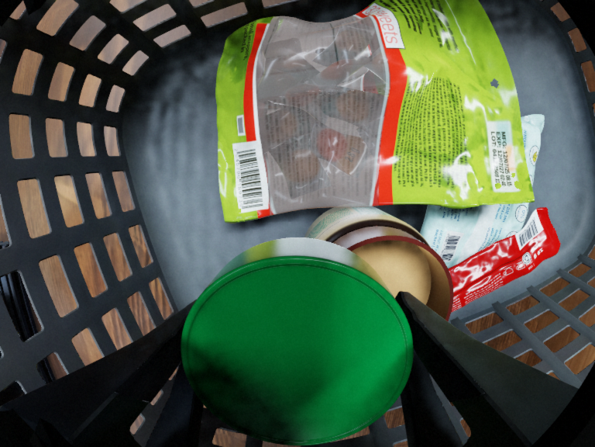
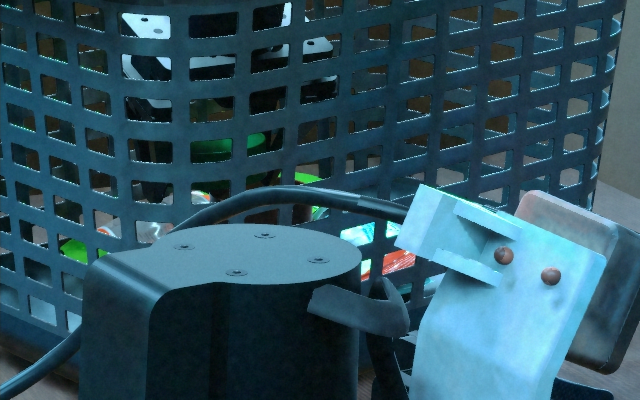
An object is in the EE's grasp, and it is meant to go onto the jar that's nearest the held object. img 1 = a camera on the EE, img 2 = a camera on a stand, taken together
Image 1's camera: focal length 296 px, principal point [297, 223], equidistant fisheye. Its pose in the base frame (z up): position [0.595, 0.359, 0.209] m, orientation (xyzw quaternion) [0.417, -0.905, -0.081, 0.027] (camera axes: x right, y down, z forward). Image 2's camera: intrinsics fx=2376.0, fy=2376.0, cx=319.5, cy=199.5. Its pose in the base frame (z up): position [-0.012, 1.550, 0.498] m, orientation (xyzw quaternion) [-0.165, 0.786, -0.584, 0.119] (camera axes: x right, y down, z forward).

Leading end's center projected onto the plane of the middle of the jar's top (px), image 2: [209, 197]
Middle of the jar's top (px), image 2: [260, 190]
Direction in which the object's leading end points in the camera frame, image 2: [0.02, 0.96, 0.27]
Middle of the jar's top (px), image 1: [384, 311]
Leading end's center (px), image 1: [297, 334]
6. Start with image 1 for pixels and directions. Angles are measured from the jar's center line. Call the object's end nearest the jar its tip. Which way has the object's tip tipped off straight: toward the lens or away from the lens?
Away from the lens, by 1.7°.
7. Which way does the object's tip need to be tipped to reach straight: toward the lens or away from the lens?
Toward the lens, by 1.7°.
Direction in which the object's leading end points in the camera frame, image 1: [0.03, -0.14, 0.99]
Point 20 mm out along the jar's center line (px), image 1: [399, 338]
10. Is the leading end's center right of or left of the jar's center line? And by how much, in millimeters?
32 mm left
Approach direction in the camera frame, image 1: [0.02, -0.17, 0.99]
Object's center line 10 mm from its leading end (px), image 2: [208, 157]
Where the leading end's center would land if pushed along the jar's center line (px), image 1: [298, 316]
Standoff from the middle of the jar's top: 14 mm
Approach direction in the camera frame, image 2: [-0.01, 0.96, 0.29]
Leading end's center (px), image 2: [208, 174]
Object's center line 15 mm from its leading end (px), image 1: [296, 360]
